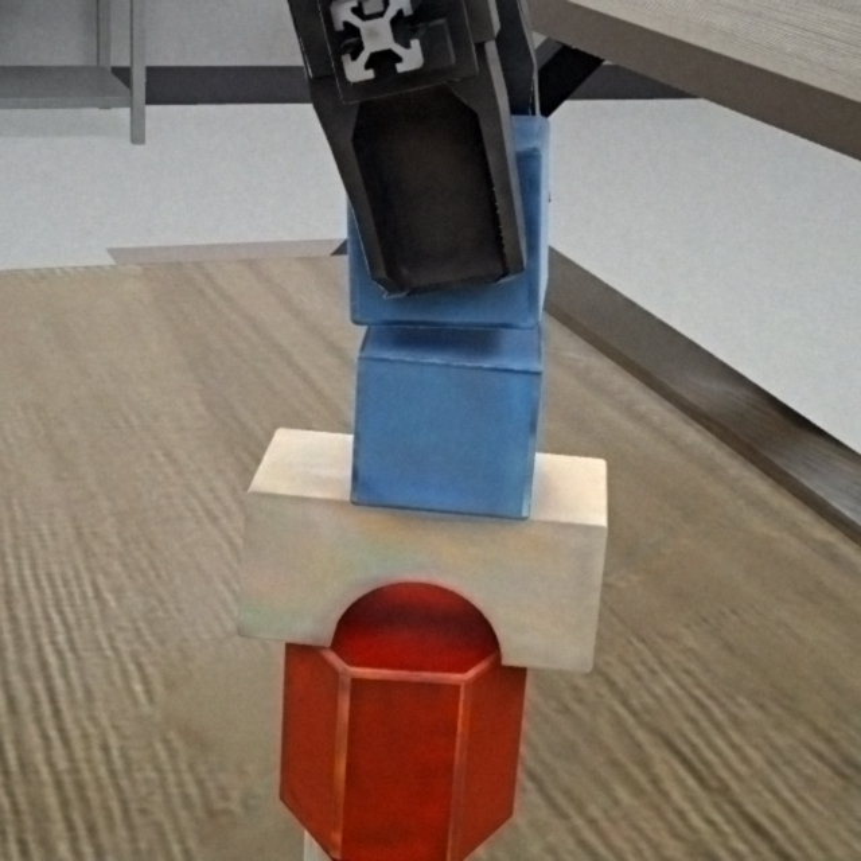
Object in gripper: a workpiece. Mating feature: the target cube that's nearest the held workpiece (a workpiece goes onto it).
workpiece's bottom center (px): x=451, y=304
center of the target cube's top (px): x=454, y=332
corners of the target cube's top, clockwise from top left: x=374, y=299, x=545, y=313, x=543, y=370, x=354, y=354
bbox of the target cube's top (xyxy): [354, 299, 545, 370]
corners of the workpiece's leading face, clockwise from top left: x=373, y=278, x=549, y=282, x=539, y=332, x=346, y=327
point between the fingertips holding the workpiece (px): x=469, y=249
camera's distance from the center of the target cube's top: 29.2 cm
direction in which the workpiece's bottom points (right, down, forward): [0.01, 0.93, 0.36]
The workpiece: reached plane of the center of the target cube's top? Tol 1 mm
no
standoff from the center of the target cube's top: 5 mm
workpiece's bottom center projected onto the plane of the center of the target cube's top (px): x=449, y=331
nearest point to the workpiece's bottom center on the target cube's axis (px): x=456, y=305
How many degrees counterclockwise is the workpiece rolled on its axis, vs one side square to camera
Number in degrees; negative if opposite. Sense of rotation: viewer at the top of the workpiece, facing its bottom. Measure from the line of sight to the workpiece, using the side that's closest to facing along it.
-6
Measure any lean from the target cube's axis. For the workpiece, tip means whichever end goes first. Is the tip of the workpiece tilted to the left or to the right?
The tip is tilted to the right.
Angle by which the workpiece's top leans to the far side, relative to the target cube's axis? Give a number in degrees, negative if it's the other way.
1
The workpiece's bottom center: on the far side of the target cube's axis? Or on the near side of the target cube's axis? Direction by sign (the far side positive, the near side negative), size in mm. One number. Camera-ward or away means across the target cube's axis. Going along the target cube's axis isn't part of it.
1
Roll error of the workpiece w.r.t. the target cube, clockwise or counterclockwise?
clockwise
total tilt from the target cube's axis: 4 deg
